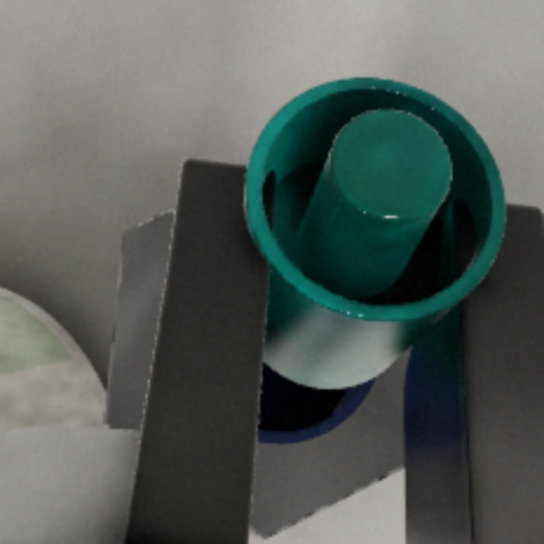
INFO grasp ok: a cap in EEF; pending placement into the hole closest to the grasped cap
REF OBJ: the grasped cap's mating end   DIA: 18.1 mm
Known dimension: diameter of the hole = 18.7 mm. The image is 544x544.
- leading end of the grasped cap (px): (325, 302)
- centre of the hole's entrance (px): (280, 338)
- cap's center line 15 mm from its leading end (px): (358, 234)
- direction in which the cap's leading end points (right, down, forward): [-0.16, 0.48, 0.86]
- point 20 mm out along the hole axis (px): (292, 315)
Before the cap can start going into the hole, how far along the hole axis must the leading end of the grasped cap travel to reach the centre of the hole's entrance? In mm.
Unclear when looking along the axis: probably 22 to 40 mm. A side view would help.
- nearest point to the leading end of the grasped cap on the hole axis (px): (302, 297)
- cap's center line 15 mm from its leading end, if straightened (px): (341, 276)
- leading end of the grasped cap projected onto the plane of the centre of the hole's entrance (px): (298, 343)
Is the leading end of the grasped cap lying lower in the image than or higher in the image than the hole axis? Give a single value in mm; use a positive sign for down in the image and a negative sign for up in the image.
0.4
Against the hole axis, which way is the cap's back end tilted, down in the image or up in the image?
up
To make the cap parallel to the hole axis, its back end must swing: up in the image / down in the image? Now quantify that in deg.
13° down
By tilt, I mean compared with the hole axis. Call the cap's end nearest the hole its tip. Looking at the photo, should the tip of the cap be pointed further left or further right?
It should be pointed further right.
